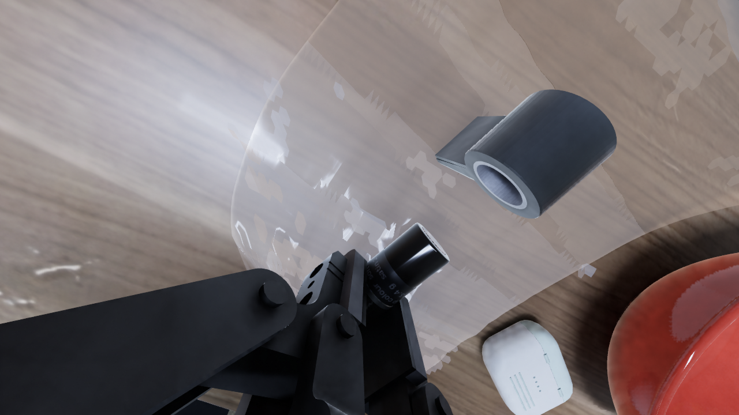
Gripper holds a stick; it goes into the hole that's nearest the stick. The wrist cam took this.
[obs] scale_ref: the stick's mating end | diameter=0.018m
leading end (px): [434, 240]
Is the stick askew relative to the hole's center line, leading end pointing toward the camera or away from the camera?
toward
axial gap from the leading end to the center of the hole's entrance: 31.0 mm
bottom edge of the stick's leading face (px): [451, 260]
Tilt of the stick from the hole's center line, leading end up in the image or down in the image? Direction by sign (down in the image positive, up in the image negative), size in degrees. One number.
+3
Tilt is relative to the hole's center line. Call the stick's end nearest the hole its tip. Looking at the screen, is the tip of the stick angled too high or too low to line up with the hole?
Too low
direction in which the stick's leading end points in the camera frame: [0.73, -0.65, -0.20]
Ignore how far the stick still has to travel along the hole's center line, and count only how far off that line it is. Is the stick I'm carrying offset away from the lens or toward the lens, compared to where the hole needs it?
It's offset toward the lens.
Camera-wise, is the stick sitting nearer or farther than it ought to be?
nearer
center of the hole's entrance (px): [498, 185]
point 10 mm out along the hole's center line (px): [477, 203]
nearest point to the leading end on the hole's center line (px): [434, 241]
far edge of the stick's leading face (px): [435, 239]
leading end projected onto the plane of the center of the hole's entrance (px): [500, 182]
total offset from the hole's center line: 3.8 mm
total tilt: 8°
